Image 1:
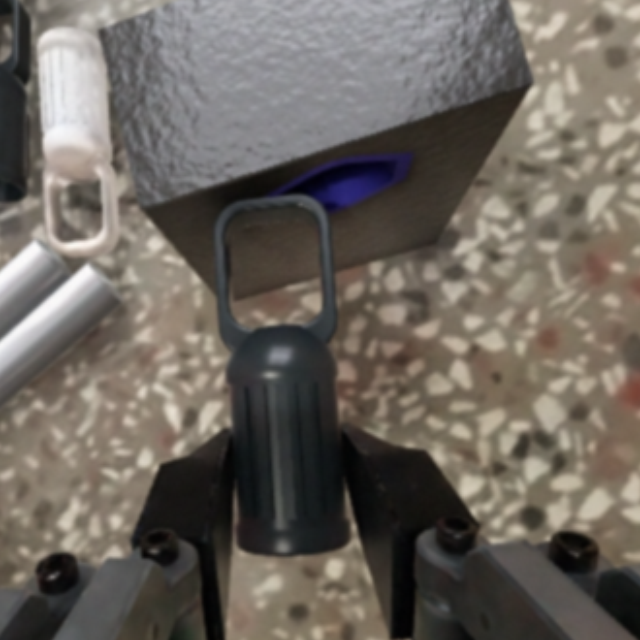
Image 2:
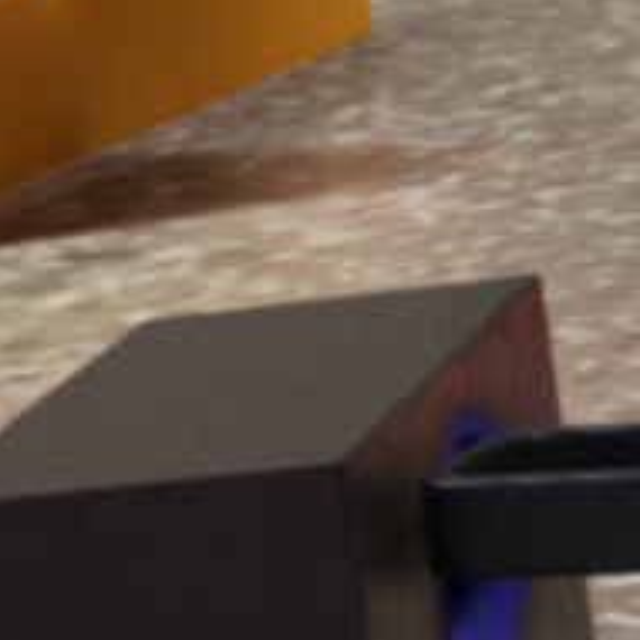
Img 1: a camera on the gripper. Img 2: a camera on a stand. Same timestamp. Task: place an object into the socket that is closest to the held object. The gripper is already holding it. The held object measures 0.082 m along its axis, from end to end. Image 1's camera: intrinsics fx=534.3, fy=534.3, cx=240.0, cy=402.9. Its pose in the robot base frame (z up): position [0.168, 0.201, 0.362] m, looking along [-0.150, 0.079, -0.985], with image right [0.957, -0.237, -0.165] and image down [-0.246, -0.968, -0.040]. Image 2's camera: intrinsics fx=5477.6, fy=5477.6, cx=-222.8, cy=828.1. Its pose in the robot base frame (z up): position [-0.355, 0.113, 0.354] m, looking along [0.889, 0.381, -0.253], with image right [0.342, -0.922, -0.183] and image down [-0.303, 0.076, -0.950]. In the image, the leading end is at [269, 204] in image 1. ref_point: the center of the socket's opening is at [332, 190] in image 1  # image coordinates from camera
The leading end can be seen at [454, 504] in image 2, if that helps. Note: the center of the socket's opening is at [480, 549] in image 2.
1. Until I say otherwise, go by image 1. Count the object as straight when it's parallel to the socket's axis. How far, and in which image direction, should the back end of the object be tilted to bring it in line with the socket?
10° to the right
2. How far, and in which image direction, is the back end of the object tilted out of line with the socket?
10° to the left
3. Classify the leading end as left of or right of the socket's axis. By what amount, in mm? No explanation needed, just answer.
15.8 mm left
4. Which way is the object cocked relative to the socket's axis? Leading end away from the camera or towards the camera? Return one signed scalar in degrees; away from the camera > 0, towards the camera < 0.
0
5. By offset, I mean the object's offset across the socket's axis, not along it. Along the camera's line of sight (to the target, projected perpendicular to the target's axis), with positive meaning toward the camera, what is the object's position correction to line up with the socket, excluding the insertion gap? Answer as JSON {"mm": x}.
{"mm": -9.7}
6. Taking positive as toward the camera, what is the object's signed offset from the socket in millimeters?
+9.7 mm
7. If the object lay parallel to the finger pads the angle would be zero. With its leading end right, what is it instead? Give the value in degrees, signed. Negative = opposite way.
-1
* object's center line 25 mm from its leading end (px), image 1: [276, 305]
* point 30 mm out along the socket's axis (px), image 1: [362, 301]
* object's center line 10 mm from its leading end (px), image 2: [546, 500]
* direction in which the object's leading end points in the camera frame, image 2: [-0.85, 0.01, 0.53]
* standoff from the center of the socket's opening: 2.5 mm
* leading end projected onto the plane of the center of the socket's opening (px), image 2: [430, 507]
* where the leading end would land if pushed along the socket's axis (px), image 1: [267, 194]
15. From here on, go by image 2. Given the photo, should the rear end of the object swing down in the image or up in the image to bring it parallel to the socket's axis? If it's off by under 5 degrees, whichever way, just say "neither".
neither
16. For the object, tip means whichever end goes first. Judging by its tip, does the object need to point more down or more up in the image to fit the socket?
down
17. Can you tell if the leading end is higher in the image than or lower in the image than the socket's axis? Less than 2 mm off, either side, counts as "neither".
higher
